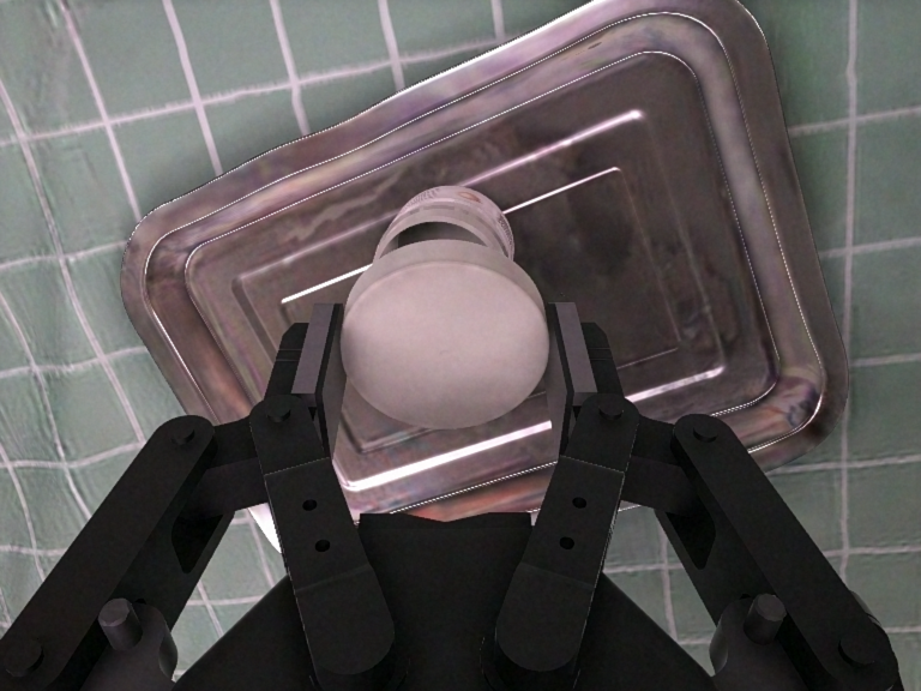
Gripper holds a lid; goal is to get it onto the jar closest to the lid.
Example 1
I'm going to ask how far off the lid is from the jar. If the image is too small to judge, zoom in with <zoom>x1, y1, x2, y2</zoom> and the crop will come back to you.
<zoom>280, 70, 730, 520</zoom>
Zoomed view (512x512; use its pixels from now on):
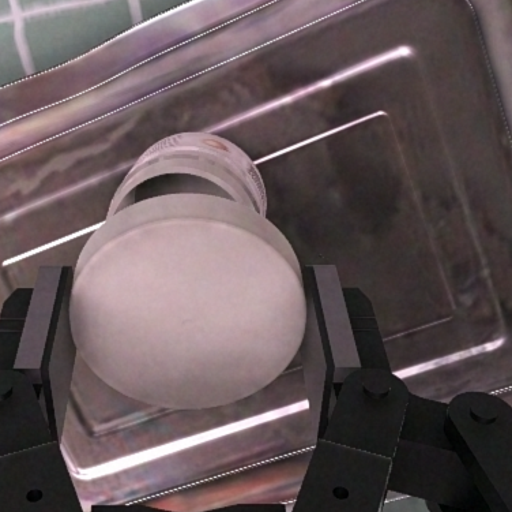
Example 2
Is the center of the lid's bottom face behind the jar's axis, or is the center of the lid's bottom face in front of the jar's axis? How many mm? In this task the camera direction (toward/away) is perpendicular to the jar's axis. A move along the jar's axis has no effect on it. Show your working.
Leading end at x=188, y=293, jar at x=179, y=243
Gap along the axis ≈ 52.6 mm
Pushed straight on, it lands at x=209, y=224
Its miss has a component of 27.5 px toward the viewer
Scale that way ≈ 3.24 px/mm
Offset = 27.5 / 3.24 = 8.5 mm
Final answer: 8.5 mm in front
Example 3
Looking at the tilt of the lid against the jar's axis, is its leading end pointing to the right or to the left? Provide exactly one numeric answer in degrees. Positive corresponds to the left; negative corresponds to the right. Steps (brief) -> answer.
Leading end at x=188, y=293
10 mm back along its center line: x=188, y=319
If it were straight, that would be at x=182, y=310
The difference has a component of 7.9 px to the right
At about 4.48 px/mm, that's 7.9 / 4.48 = 1.8 mm
Its rear end leans asin(1.8 / 10) = 10° that way, so its leading end points to the left
Final answer: 10
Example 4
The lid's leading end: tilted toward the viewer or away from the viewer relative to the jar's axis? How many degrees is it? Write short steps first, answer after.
Leading end at x=188, y=293
10 mm back along its center line: x=188, y=319
If it were straight, that would be at x=182, y=310
The difference has a component of 7.4 px away from the viewer
At about 4.08 px/mm, that's 7.4 / 4.08 = 1.8 mm
Its rear end leans asin(1.8 / 10) = 10° that way, so its leading end points toward the viewer
Final answer: 10° toward
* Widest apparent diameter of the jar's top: 156 px
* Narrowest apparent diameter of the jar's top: 146 px
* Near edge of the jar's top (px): x=204, y=170
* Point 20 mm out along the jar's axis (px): x=170, y=267
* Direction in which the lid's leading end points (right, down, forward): [-0.01, -0.60, 0.80]
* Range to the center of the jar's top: 24.5 cm
